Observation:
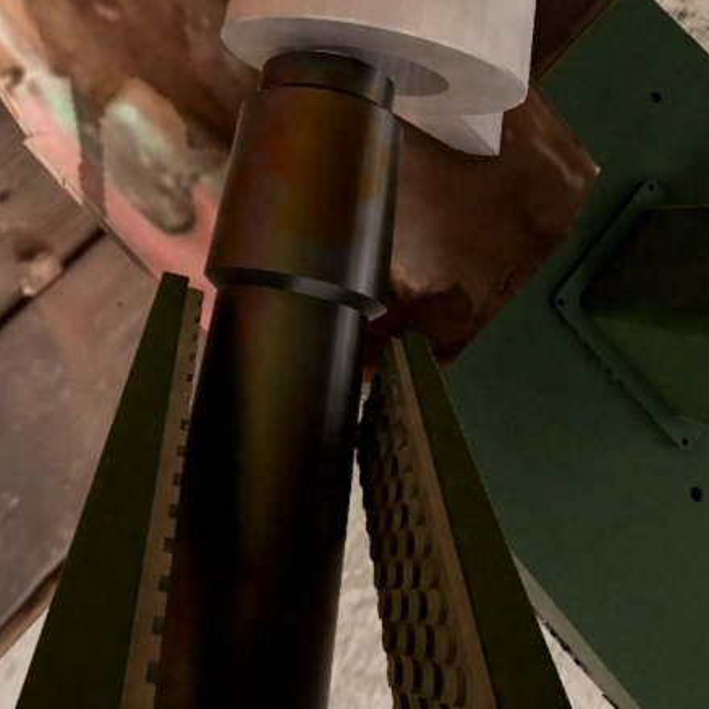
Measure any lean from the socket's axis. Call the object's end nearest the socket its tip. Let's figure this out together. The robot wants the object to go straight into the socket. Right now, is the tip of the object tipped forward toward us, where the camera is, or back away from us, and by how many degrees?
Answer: Back away from us, 11 degrees.
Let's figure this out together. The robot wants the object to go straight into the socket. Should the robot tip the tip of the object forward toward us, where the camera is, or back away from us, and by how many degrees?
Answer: Forward toward us, 11 degrees.
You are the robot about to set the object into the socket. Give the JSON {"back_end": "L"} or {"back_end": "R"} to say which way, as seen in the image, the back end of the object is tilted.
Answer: {"back_end": "R"}
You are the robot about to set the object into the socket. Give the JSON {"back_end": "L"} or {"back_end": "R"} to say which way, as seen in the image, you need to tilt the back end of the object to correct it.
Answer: {"back_end": "L"}
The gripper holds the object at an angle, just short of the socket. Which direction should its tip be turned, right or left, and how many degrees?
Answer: Right, 2 degrees
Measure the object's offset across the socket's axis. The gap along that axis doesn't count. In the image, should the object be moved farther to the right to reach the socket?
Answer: Yes
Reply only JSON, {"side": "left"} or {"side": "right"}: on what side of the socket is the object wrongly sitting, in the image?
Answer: {"side": "left"}
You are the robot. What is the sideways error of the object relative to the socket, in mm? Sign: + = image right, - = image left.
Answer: -8.1 mm
